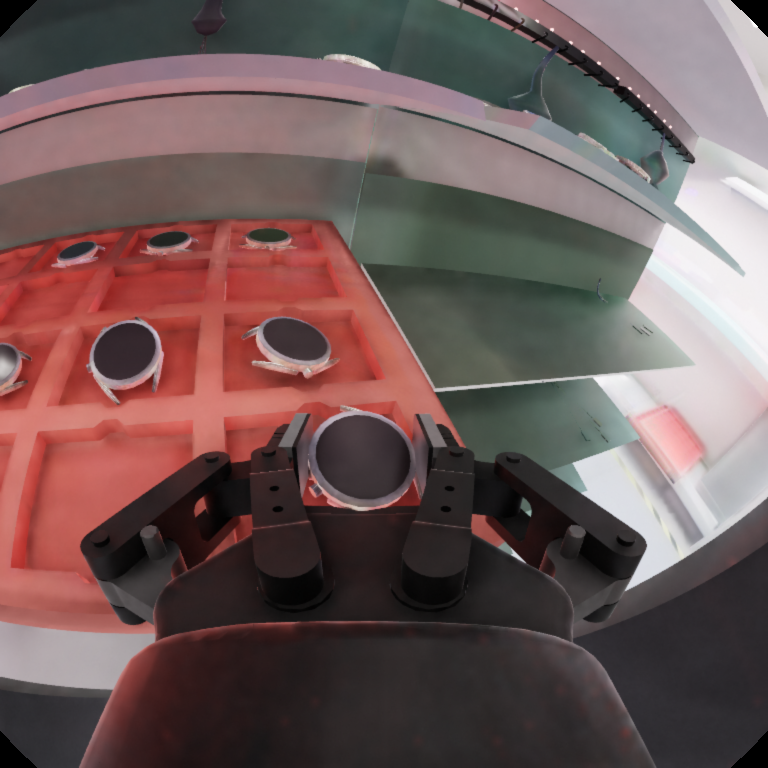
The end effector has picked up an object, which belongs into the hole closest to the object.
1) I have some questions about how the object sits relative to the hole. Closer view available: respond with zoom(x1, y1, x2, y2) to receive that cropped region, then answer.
zoom(170, 210, 600, 640)
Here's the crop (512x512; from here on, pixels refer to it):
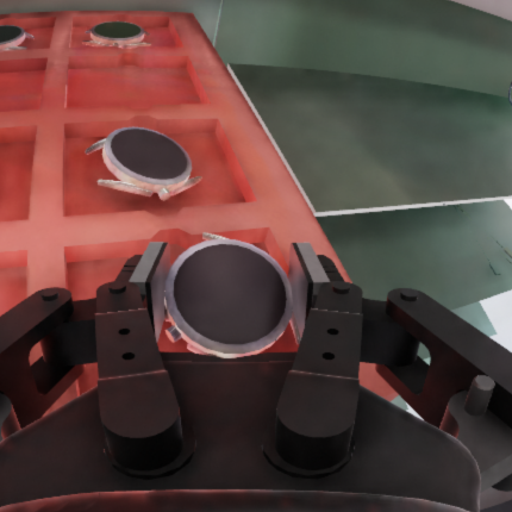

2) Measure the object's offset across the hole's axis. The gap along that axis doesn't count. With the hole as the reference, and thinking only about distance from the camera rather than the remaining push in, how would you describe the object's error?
Further from the camera than the target

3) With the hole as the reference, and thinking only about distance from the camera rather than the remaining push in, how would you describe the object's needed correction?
Closer to the camera

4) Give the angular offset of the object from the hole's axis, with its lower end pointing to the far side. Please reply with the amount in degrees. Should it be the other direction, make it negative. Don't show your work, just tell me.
6

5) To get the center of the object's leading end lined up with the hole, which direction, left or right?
left

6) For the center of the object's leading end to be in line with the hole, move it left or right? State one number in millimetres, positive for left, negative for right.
12.1

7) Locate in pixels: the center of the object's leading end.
(226, 304)

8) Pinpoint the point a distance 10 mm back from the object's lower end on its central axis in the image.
(230, 291)

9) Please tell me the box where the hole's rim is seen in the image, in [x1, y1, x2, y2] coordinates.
[62, 220, 341, 434]

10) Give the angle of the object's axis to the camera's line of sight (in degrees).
28

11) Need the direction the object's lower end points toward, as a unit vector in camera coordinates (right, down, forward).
[-0.22, 0.63, 0.74]

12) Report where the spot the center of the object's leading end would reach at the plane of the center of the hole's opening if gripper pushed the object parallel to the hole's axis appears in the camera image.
(224, 310)

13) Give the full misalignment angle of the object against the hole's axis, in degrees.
6
